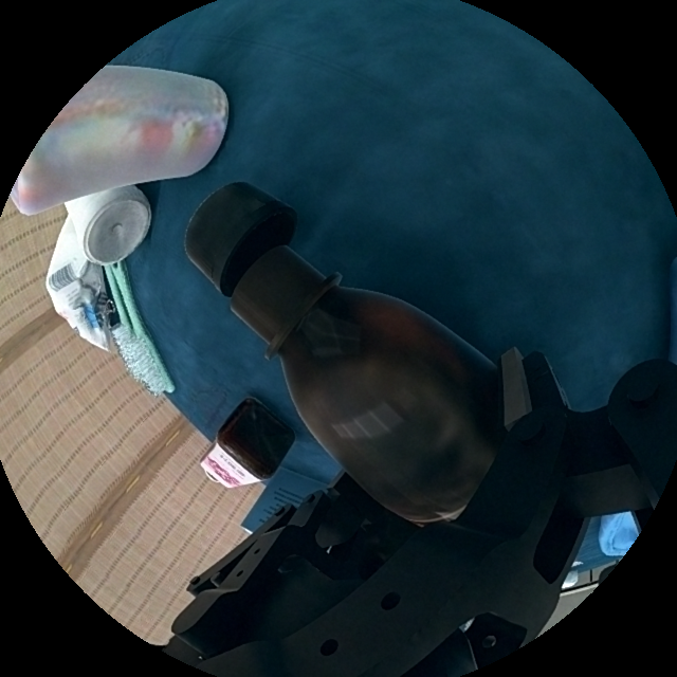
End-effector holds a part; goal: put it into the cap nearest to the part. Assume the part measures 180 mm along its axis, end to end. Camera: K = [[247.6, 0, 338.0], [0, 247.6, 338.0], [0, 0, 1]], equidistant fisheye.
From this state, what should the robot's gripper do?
Move the part 5.7 mm up in the image and 4.3 mm towards the camera. Then guide it straight in.
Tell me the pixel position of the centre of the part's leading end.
(260, 279)
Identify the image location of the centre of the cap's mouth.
(261, 254)
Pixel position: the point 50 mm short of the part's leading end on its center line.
(386, 389)
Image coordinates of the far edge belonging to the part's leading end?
(271, 285)
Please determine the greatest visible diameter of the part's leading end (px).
85 px
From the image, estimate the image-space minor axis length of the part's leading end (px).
28 px
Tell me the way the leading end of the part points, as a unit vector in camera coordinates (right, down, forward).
[-0.75, -0.66, -0.05]
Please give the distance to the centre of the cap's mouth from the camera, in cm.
7.3 cm
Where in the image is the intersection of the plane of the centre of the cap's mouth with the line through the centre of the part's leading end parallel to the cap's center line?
(253, 273)
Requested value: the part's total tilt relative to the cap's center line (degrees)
1 degree
